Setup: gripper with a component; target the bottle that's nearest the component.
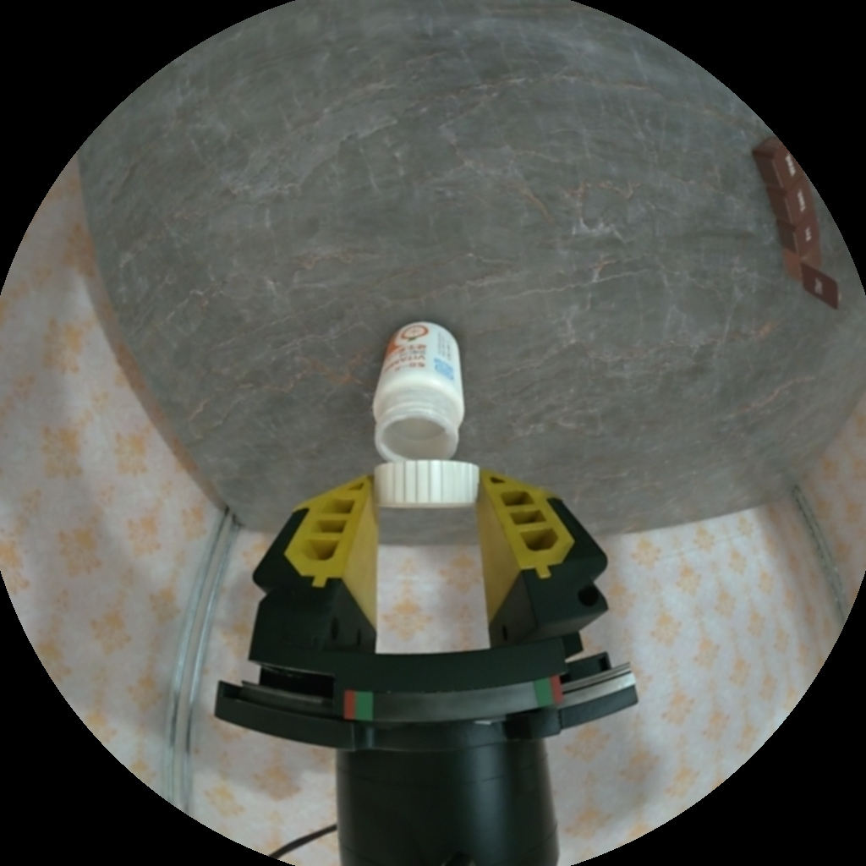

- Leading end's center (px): (426, 469)
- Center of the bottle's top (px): (415, 445)
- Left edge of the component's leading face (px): (375, 469)
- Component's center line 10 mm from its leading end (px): (427, 494)
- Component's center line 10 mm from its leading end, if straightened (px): (426, 489)
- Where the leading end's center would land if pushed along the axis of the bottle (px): (427, 446)

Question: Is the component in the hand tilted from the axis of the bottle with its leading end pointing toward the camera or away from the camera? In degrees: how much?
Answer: 30° toward

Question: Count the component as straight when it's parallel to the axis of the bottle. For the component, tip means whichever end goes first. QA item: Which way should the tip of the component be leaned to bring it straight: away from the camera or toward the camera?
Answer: The tip should be leaned 30° away from the camera.

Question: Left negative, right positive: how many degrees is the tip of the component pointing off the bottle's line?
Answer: -2°

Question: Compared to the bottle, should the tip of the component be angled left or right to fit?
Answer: Right.
